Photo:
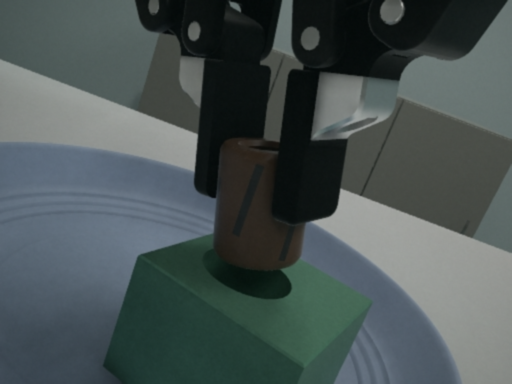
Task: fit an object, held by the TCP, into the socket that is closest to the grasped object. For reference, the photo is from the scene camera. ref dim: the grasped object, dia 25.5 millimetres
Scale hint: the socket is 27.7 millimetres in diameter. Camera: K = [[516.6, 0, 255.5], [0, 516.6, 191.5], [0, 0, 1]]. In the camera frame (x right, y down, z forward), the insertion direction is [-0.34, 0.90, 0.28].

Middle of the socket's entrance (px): [247, 271]
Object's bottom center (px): [256, 253]
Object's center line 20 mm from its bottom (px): [263, 186]
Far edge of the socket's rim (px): [254, 254]
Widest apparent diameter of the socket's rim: 95 px
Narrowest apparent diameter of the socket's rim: 41 px
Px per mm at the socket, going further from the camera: 1.5
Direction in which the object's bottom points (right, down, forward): [-0.10, 0.96, 0.25]
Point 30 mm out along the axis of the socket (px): [283, 179]
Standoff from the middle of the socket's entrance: 7 mm
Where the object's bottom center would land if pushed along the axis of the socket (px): [248, 274]
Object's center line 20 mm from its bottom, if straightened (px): [281, 191]
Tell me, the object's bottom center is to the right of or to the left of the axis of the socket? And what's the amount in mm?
1 mm right
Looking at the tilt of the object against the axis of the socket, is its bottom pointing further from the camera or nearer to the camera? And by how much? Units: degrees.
1° nearer
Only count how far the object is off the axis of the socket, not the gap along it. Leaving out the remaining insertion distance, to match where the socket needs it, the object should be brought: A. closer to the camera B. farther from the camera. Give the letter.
B
